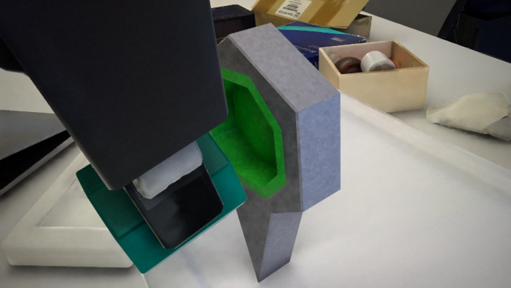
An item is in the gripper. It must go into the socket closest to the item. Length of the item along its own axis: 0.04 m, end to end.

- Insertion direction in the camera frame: [0.78, -0.36, 0.51]
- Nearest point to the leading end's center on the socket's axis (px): [212, 146]
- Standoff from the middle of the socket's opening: 12 mm
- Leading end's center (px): [212, 158]
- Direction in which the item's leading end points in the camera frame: [0.78, -0.54, 0.32]
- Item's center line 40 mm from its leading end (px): [111, 226]
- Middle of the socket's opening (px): [239, 134]
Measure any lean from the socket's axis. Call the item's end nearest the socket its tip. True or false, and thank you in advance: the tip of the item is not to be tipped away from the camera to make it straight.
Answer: False
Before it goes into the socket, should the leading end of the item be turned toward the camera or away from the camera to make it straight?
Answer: away
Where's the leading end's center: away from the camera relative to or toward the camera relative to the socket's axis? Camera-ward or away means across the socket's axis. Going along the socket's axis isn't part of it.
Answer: Away
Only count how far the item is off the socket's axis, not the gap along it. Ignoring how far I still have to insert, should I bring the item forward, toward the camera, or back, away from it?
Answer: I should bring it forward.
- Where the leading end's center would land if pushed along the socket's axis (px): [239, 145]
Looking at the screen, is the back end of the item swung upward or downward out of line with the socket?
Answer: downward
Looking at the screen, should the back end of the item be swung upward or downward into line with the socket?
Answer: upward
